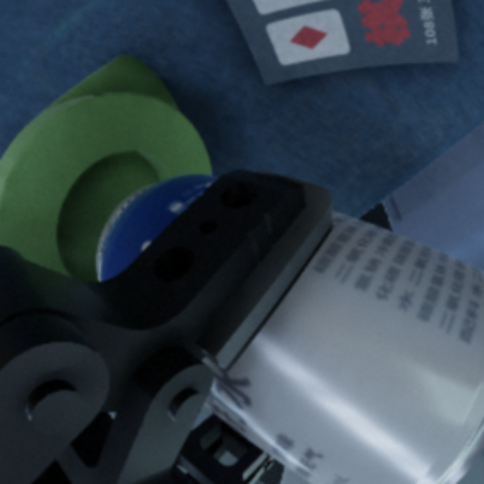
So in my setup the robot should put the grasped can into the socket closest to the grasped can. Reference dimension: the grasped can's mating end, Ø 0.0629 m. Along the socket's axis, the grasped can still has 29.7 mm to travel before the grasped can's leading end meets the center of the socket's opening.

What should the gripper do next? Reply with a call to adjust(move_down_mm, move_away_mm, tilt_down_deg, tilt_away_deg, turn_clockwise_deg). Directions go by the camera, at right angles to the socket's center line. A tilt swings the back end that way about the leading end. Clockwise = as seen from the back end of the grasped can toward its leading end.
adjust(-2.7, 3.3, 1, 2, 0)
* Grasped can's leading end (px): (156, 249)
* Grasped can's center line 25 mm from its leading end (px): (200, 273)
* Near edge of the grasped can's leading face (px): (106, 222)
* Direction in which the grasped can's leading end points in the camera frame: [-0.74, -0.38, 0.56]
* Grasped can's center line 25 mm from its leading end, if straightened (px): (201, 274)
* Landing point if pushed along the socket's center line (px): (117, 227)
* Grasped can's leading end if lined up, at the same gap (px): (165, 246)
